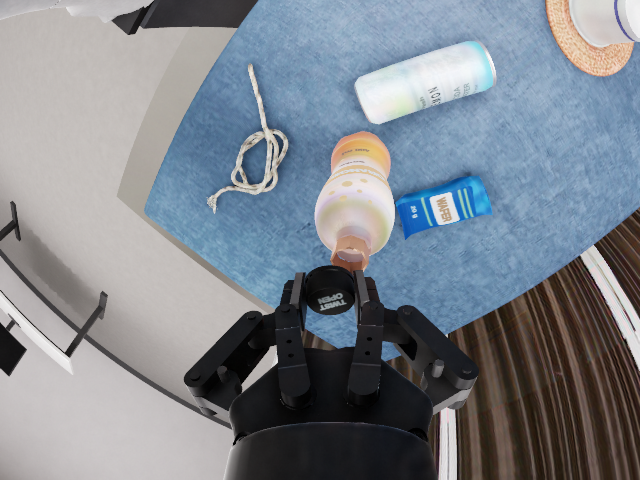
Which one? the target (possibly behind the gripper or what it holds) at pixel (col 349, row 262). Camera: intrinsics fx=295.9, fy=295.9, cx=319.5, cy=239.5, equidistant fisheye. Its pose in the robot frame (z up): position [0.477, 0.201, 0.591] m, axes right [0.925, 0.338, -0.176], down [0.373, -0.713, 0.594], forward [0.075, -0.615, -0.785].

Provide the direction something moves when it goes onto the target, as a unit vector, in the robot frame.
[0.00, 0.00, -1.00]
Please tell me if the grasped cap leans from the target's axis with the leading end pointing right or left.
left
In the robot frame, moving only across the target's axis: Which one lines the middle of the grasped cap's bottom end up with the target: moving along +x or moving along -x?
+x
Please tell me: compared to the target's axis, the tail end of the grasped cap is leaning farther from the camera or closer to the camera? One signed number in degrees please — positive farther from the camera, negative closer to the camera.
4
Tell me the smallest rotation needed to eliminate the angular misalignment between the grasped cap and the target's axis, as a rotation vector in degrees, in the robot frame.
[-1, -11, 0]
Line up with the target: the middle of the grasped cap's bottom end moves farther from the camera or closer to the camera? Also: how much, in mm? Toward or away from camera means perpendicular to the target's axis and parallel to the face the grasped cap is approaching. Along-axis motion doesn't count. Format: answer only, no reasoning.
closer, 3.7 mm
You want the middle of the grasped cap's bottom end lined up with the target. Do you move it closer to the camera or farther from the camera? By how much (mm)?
closer, 3.7 mm
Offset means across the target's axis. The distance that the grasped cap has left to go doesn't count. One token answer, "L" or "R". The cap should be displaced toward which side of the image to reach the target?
R
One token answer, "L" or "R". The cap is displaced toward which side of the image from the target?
L
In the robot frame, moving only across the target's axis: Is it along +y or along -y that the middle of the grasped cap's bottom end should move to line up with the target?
+y
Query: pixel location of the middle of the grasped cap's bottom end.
[329, 282]
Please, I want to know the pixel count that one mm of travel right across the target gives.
1.4
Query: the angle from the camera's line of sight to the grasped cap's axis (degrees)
50°
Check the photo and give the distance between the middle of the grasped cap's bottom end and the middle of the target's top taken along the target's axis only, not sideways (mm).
19.1 mm
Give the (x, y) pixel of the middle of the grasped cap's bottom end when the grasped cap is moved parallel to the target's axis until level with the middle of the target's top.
[333, 263]
